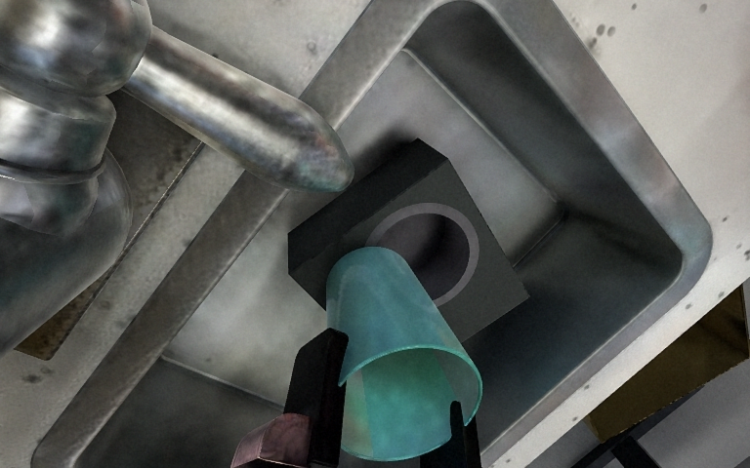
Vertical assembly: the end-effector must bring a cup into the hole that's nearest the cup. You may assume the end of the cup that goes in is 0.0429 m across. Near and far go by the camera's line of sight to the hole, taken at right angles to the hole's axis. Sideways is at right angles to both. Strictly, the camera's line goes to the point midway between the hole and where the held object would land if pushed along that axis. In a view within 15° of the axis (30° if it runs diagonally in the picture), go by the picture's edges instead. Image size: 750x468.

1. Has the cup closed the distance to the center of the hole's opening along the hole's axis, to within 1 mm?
yes
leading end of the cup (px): (369,283)
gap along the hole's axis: 0.5 mm
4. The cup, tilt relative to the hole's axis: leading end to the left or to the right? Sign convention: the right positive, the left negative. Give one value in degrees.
1
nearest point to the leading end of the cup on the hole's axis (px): (421,261)
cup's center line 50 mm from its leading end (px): (396,367)
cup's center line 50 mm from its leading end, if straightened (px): (398,365)
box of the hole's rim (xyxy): [371, 213, 469, 304]
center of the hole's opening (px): (421,261)
